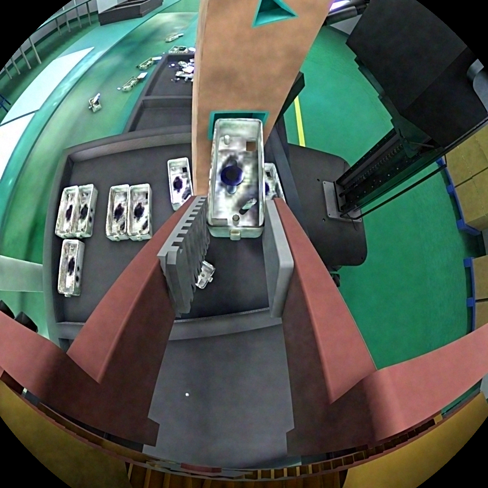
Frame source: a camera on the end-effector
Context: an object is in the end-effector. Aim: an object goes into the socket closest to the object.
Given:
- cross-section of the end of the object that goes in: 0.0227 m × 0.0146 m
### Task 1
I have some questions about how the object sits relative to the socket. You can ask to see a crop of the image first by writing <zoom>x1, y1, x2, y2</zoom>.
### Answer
<zoom>180, 80, 360, 260</zoom>
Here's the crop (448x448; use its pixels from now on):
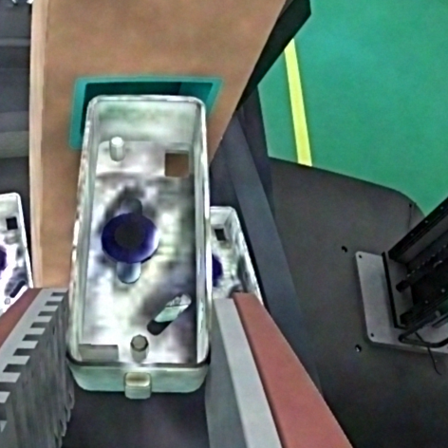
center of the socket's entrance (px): (143, 112)
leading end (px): (147, 115)
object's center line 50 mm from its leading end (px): (139, 337)
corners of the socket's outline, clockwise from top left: (85, 83), (213, 82), (191, 139), (78, 144)
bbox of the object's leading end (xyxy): [96, 90, 198, 138]
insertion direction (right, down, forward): [-0.23, -0.95, 0.20]
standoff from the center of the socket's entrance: 1.4 mm
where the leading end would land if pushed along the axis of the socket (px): (145, 110)

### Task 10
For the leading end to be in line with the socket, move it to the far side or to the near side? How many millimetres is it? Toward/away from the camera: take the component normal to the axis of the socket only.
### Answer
far side, 0.4 mm

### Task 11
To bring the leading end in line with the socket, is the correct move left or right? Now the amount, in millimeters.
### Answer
left, 0.5 mm

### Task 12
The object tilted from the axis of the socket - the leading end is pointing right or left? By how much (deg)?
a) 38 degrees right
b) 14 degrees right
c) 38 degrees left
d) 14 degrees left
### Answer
b

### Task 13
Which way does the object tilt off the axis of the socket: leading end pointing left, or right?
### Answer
right

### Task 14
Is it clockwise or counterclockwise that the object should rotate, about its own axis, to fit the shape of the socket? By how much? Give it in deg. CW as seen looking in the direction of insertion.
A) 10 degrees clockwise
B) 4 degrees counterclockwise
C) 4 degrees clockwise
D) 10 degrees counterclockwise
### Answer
A
